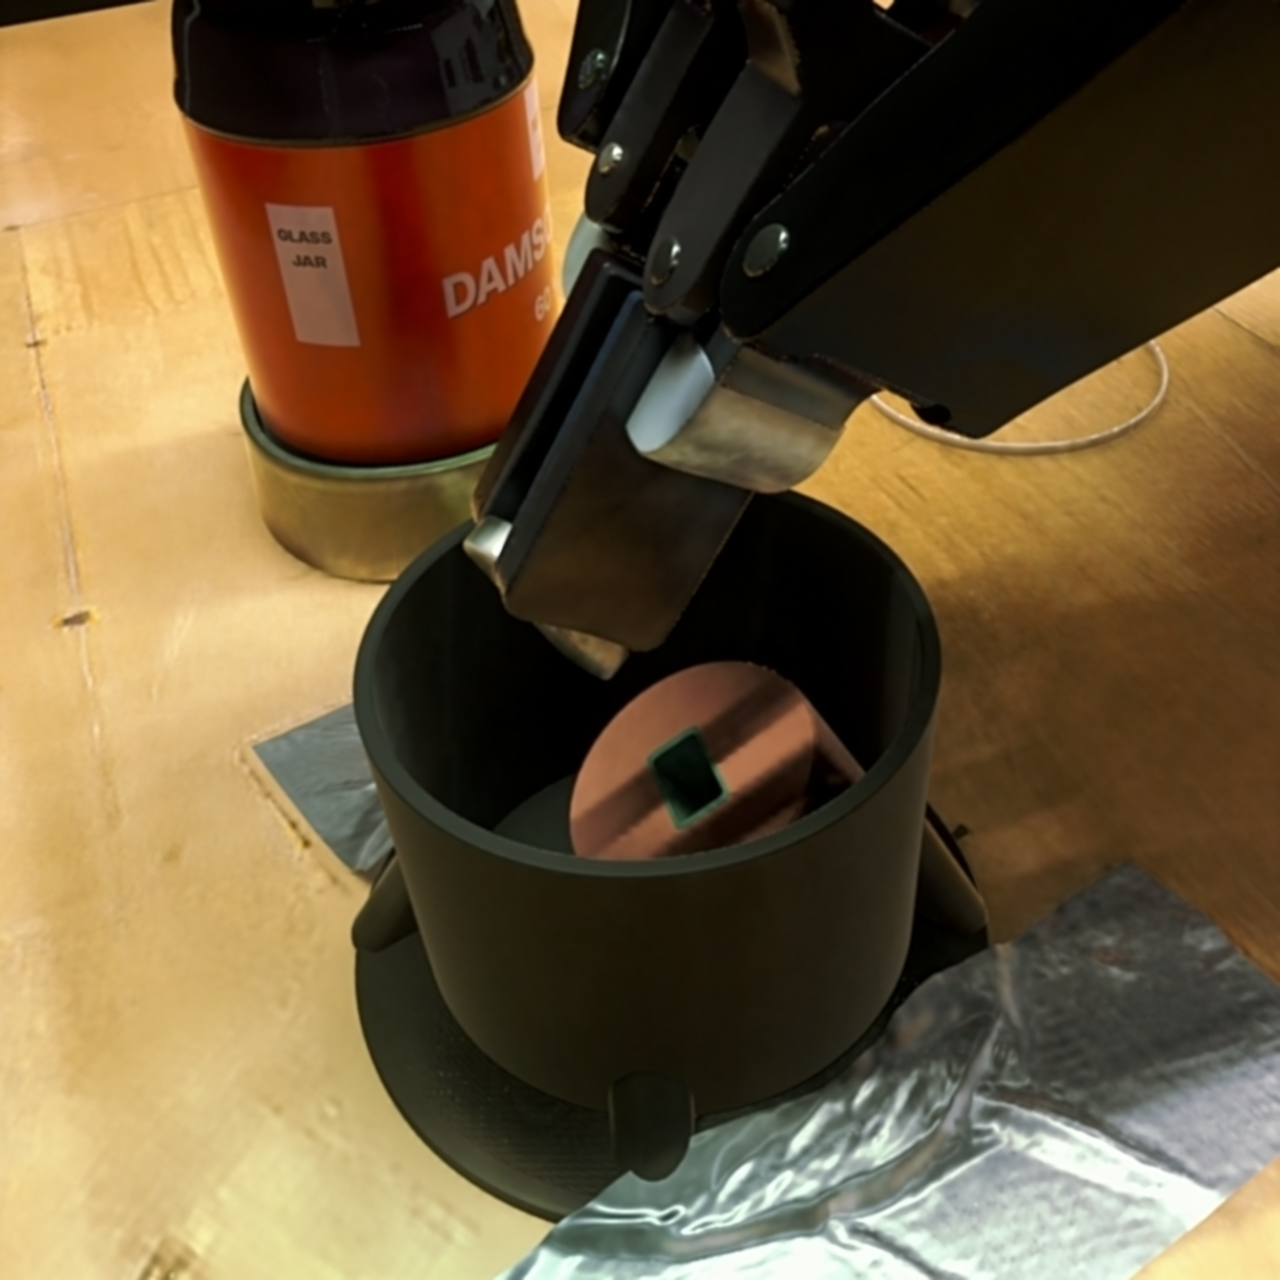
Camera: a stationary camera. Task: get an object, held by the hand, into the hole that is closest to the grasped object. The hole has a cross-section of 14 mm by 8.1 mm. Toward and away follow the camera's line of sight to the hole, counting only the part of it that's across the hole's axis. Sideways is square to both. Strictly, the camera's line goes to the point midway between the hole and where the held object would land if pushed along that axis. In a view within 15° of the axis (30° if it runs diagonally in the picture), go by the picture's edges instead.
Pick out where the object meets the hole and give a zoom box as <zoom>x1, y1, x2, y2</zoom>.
<zoom>440, 440, 940, 940</zoom>
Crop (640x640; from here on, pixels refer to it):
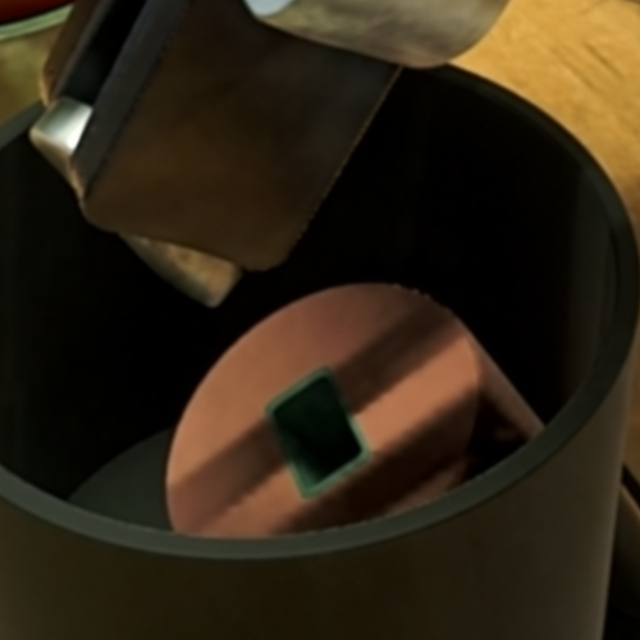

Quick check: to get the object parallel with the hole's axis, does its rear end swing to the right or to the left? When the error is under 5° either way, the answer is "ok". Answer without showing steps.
ok

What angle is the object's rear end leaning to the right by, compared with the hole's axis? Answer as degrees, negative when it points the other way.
0

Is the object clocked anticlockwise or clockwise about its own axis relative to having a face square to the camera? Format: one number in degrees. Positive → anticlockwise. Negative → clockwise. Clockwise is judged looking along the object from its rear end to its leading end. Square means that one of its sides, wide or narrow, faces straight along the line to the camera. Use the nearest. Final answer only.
13

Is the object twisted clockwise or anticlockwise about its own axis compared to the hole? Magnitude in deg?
25° anticlockwise

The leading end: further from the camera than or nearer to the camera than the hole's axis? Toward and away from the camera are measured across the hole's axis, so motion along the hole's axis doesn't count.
Nearer

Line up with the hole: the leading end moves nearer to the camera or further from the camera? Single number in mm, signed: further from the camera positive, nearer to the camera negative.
8.4

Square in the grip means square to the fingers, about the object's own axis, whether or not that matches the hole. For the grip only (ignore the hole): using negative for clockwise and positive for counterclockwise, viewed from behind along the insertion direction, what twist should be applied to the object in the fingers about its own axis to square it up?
-24°

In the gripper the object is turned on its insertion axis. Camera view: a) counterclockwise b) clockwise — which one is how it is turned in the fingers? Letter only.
a

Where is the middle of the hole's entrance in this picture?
(315, 430)

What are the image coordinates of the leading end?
(210, 282)

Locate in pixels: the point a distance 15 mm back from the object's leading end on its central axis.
(127, 192)

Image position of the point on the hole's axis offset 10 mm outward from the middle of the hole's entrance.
(272, 385)

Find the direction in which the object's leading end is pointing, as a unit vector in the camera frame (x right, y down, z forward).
[0.50, 0.58, 0.64]

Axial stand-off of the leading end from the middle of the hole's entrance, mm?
34.2 mm

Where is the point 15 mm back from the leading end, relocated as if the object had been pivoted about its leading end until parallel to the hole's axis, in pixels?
(126, 193)
